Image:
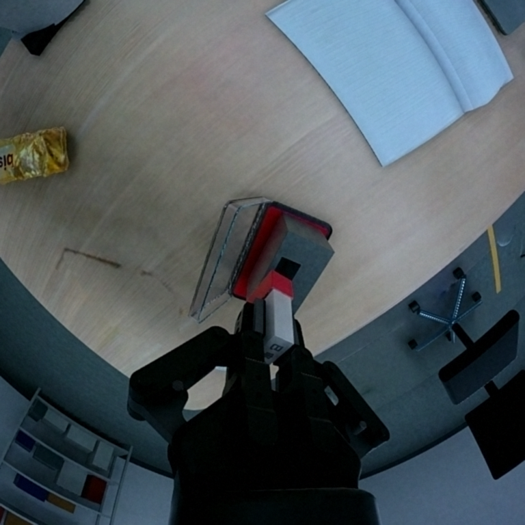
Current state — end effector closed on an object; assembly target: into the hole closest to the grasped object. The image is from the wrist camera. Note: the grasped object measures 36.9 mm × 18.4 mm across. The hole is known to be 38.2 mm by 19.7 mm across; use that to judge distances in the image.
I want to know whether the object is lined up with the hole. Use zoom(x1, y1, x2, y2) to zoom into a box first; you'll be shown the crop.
zoom(150, 230, 330, 410)
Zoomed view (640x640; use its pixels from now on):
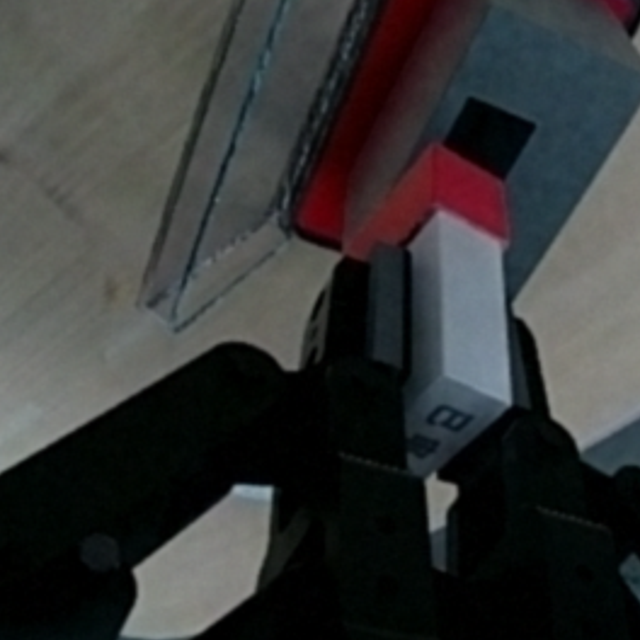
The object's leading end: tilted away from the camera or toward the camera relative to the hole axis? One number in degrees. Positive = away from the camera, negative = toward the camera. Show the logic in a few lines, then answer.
If it were straight, the object would be seen about 33° from end-on
It's seen about 37° from end-on
Its rear end leans 37 - 33 = 4° away from the camera, so its leading end points toward the camera
So: -4
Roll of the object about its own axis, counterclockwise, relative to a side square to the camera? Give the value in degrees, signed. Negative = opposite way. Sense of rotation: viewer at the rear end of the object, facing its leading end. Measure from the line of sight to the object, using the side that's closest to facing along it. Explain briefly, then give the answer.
Across its leading end, its midline runs from (385,200) to (453,237)
Square to the camera, that would run from (378,218) to (461,218)
So it's rolled about 34° clockwise
So: -34
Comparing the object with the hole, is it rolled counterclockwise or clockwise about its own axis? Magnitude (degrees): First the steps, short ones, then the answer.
Across its leading end, its midline runs from (385,200) to (453,237)
Matched to the hole, that would run from (382,204) to (457,233)
So it's rolled about 8° clockwise
So: Clockwise, 8 degrees
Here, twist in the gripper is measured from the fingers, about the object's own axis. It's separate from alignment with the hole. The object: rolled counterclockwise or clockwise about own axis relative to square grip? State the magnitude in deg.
Clockwise, 9 degrees
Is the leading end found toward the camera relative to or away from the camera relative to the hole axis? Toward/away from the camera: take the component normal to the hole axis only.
Toward
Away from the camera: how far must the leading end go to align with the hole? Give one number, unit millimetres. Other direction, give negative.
9.2
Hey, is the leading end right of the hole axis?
No
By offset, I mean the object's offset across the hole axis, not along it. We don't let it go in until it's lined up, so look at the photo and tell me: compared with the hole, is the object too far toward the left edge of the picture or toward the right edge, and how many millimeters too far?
Toward the left edge, 13.0 mm
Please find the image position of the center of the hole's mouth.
(469,170)
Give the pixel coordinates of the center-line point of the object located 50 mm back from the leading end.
(419,385)
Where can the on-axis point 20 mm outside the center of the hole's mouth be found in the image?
(476,212)
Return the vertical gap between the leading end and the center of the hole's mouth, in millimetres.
33.9 mm
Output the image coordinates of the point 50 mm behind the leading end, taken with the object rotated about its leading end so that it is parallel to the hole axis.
(430,373)
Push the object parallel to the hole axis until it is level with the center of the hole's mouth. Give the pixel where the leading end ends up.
(415,145)
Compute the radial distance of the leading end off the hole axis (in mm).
15.9 mm
